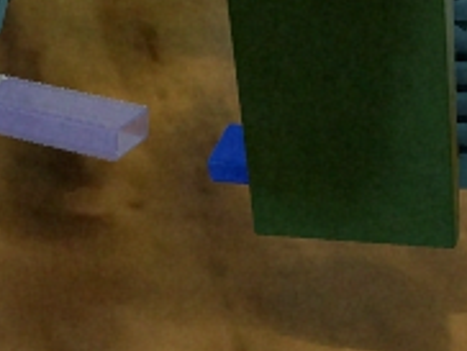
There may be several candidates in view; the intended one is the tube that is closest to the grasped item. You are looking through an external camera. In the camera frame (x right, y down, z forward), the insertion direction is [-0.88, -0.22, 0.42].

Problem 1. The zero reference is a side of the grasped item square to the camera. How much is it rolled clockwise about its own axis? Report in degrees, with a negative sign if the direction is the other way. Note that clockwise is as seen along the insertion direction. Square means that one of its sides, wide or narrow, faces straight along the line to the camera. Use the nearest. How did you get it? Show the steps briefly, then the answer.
Across its leading end, its midline runs from [217, 141] to [221, 163]
Square to the camera, that would run from [220, 138] to [218, 165]
So it's rolled about 35° counterclockwise
Answer: -35

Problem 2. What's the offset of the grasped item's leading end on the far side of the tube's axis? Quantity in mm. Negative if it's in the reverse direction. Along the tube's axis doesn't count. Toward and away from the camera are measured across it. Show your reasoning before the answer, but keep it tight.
Leading end at [219, 152], tube at [132, 133]
Gap along the axis ≈ 12.5 mm
Pushed straight in, it lands at [132, 132]
Its miss has a component of 0.2 px farther from the camera
Scale that way ≈ 2.82 px/mm
Offset = 0.2 / 2.82 = 0.1 mm
Answer: 0.1

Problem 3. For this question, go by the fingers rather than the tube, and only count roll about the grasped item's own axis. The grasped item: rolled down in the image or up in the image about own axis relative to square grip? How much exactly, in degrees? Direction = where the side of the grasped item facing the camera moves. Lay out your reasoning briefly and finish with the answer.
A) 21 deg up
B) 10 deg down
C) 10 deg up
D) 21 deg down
Across its leading end, its midline runs from [217, 141] to [221, 163]
Square in the fingers, that would run from [218, 139] to [220, 164]
So it's rolled about 10° down in the image
Answer: B

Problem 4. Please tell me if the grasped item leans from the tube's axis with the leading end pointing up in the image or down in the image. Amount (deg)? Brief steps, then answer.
Leading end at [219, 152]
10 mm back along its center line: [294, 156]
If it were straight, that would be at [292, 168]
The difference has a component of 12.1 px up in the image
At about 7.87 px/mm, that's 12.1 / 7.87 = 1.5 mm
Its back end leans asin(1.5 / 10) = 9° that way, so its leading end points down in the image
Answer: 9 deg down

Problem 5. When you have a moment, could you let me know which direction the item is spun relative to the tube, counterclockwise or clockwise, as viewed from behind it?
Counterclockwise

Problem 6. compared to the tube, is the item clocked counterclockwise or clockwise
counterclockwise
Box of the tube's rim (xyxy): [116, 110, 148, 158]
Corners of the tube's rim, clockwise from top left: [117, 131], [148, 110], [146, 136], [116, 158]
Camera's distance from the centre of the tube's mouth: 18.1 cm
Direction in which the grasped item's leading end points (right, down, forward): [-0.89, -0.06, 0.44]
